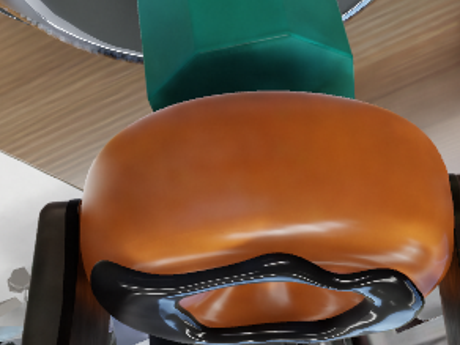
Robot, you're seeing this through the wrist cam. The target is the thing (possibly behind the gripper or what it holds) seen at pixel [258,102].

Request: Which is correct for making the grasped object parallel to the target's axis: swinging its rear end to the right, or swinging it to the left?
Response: right
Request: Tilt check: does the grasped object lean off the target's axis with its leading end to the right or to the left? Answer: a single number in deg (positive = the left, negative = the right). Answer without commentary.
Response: -8
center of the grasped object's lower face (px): [269, 161]
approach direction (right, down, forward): [-0.24, -0.82, 0.53]
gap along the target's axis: 13 mm
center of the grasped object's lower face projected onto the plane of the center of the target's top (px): [257, 103]
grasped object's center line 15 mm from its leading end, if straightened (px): [284, 239]
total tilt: 8°
